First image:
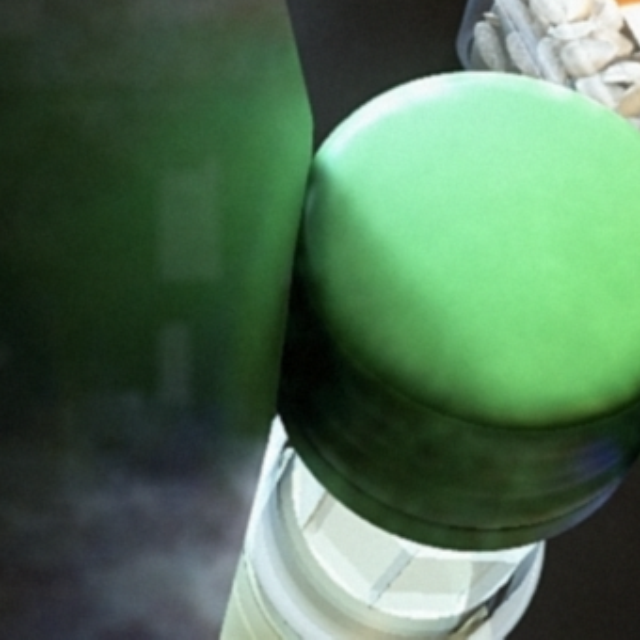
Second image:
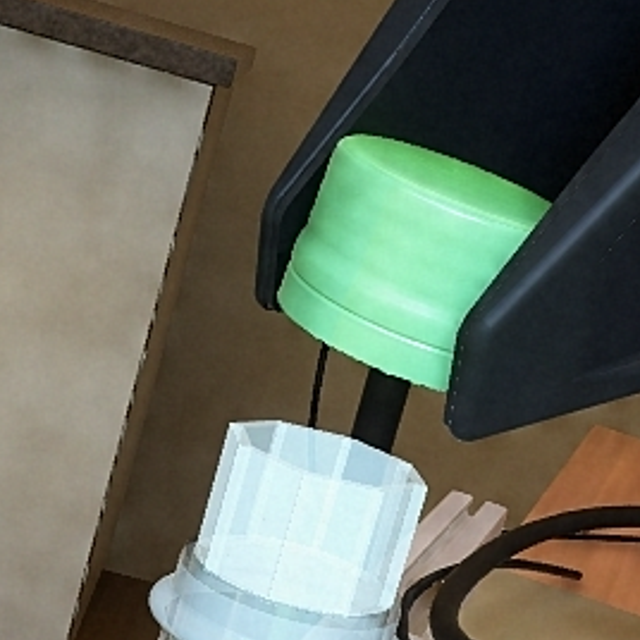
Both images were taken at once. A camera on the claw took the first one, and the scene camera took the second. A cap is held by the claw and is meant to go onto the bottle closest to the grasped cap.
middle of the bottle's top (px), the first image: [459, 430]
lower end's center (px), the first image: [461, 365]
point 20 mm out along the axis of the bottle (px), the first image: [549, 311]
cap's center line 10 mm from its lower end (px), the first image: [488, 289]
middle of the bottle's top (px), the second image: [328, 454]
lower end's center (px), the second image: [402, 340]
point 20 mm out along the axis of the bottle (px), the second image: [383, 260]
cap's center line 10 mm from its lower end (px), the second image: [439, 246]
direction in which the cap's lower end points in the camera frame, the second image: [-0.35, 0.89, 0.28]
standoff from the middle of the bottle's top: 13.2 mm
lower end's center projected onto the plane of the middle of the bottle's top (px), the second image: [364, 468]
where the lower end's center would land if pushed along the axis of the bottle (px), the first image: [410, 439]
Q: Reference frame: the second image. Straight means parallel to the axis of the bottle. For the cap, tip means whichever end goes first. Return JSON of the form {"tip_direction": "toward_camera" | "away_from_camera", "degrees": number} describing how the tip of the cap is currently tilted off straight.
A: {"tip_direction": "away_from_camera", "degrees": 6}
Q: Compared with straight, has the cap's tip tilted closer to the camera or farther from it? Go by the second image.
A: Farther from the camera.
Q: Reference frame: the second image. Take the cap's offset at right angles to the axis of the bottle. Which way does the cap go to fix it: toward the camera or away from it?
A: Away from the camera, 1.2 mm.
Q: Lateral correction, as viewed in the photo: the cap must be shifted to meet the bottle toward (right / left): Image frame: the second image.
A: Left
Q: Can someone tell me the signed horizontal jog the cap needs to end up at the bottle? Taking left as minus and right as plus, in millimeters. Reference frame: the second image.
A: -3.9 mm
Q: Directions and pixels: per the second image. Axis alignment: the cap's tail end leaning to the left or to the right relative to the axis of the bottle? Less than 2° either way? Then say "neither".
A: right
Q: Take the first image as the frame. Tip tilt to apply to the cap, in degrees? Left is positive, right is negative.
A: +7°
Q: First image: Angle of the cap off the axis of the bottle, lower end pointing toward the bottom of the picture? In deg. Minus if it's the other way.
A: 2
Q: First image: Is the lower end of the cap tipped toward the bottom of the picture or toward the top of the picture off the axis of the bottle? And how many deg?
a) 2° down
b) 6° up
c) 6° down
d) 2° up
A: a
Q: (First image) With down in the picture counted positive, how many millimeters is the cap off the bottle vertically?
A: 1.1 mm
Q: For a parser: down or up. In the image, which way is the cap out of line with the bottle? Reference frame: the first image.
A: down
